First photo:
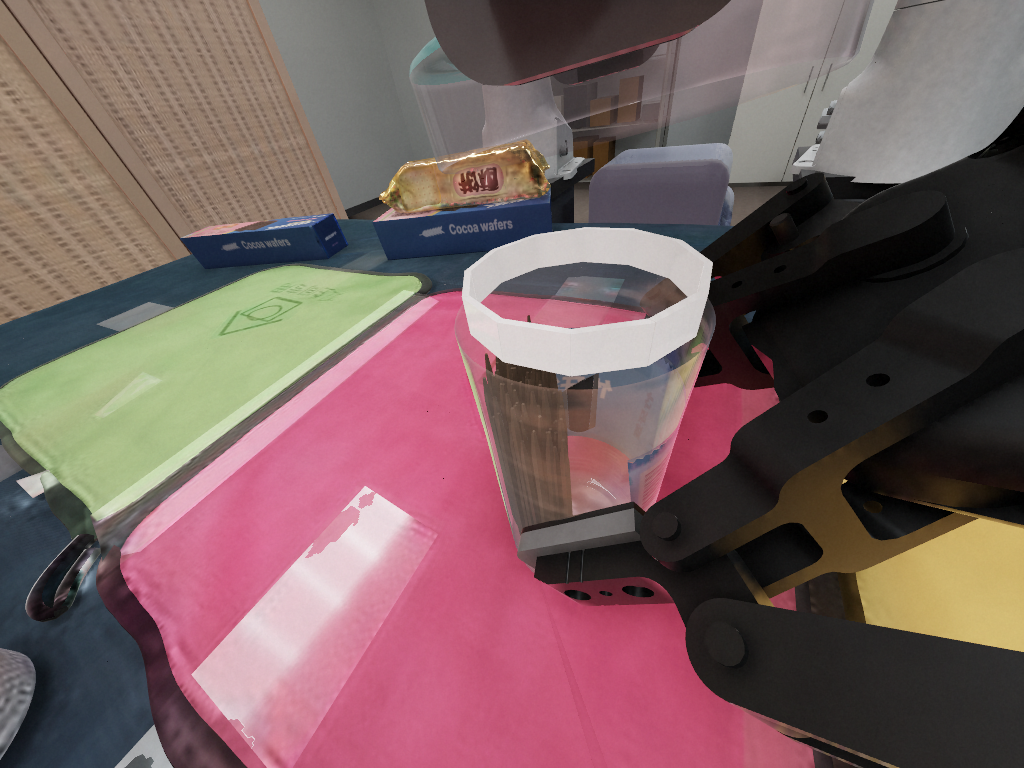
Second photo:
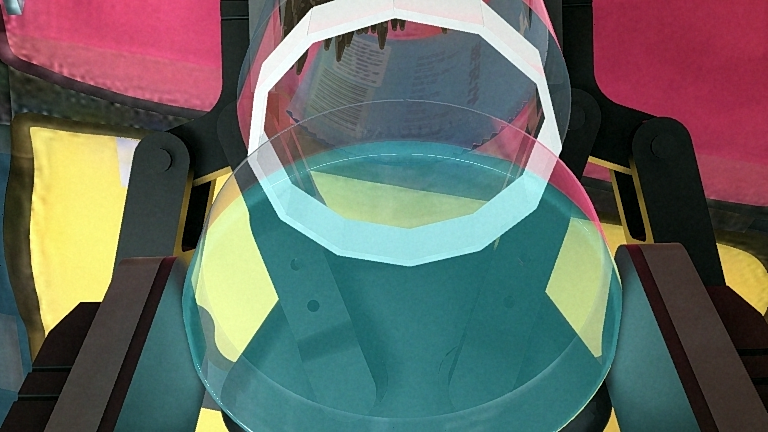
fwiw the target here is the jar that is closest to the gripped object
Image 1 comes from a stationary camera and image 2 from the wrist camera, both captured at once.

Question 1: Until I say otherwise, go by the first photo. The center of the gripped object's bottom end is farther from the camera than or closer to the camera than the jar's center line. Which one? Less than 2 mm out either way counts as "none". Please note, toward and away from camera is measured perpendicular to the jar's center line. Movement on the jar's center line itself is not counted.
none
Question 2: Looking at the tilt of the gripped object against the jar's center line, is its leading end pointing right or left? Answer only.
right
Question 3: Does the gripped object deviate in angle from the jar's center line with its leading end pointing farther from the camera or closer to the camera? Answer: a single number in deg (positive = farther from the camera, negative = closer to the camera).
-1
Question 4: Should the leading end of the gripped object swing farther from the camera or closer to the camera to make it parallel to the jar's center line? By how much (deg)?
farther, 1°
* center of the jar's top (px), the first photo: [578, 266]
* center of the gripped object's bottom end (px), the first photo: [610, 119]
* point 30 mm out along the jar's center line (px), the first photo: [580, 60]
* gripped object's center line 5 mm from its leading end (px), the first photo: [608, 76]
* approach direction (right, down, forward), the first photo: [0.12, 0.75, 0.65]
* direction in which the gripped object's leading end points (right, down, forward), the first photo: [0.24, 0.76, 0.61]
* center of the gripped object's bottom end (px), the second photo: [401, 280]
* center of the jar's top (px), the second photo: [402, 154]
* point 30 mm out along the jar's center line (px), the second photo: [402, 295]
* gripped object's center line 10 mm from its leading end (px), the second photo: [401, 330]
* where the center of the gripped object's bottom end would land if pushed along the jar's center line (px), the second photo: [401, 178]
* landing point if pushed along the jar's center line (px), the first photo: [602, 265]
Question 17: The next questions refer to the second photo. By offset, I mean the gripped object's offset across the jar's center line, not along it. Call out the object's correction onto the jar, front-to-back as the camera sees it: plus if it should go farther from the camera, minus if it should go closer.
-4.7 mm
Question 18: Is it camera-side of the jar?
No.
